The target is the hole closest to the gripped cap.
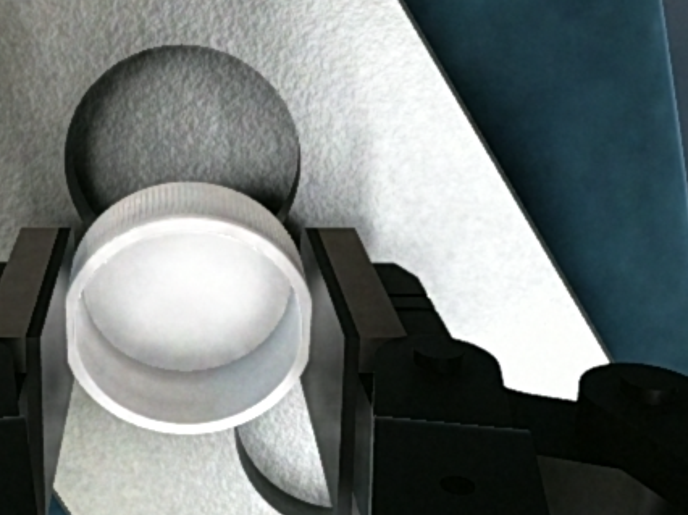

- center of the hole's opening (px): (181, 162)
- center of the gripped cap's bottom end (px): (186, 277)
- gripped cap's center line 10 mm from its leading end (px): (187, 317)
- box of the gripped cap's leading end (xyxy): [75, 177, 297, 370]
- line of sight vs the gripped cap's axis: 31 degrees
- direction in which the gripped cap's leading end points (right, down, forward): [0.00, -0.39, 0.92]
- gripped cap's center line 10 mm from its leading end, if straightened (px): (182, 302)
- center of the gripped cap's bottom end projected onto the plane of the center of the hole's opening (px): (188, 267)
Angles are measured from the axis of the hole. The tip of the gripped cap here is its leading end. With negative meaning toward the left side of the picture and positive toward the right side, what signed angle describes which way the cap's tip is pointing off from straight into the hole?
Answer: -6°
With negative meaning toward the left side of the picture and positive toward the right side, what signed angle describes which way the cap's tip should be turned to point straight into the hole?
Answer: +6°
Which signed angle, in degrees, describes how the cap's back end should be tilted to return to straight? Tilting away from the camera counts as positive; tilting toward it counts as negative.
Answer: -12°
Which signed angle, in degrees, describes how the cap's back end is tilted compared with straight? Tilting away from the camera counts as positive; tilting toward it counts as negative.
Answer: +12°
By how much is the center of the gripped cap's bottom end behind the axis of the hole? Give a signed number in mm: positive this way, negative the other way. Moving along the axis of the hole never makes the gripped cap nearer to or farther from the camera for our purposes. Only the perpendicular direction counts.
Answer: 15
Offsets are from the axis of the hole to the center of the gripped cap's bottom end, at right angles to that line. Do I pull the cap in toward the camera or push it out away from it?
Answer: Pull it in toward the camera, 15 mm.
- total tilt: 13 degrees
